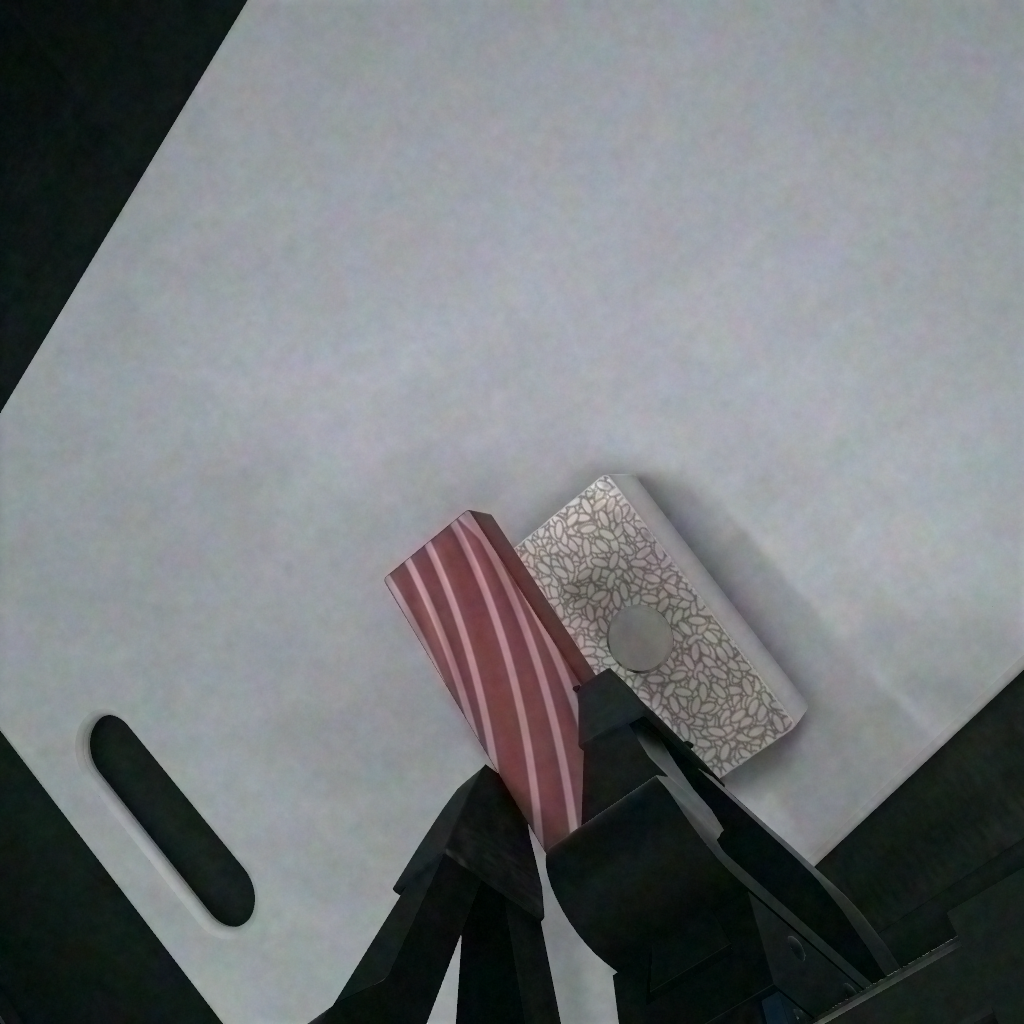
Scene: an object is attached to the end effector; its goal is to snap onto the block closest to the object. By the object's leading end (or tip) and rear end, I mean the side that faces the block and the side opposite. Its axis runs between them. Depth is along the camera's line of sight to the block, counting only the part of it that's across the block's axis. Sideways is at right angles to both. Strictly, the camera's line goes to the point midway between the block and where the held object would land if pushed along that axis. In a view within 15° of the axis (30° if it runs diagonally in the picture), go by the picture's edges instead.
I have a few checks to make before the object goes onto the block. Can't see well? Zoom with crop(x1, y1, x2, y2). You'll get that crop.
crop(330, 310, 940, 920)
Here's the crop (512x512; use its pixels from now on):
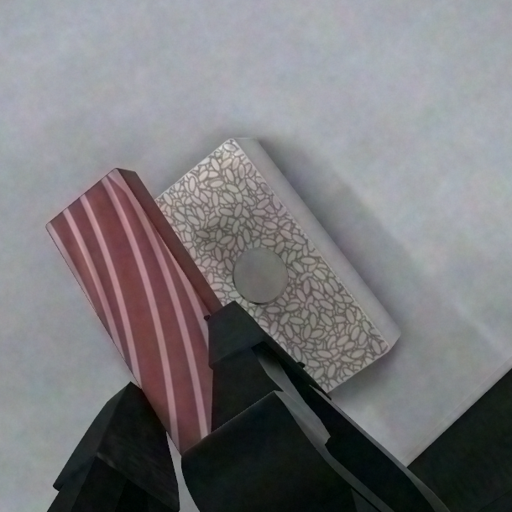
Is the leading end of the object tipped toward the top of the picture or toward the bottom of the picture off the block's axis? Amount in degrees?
Down, 9°
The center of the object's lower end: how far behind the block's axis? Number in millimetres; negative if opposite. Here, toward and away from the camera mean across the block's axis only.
10
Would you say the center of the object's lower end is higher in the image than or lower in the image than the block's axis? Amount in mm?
Lower, 2 mm
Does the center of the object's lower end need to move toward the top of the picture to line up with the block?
Yes
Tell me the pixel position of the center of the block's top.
[258, 276]
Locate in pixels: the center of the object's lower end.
[178, 325]
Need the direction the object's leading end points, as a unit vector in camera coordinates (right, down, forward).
[0.45, 0.10, 0.89]
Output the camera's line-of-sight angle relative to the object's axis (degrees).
25°
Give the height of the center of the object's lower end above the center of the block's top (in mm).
39 mm
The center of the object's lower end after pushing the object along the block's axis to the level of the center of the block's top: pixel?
[231, 297]
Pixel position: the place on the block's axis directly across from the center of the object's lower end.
[209, 301]
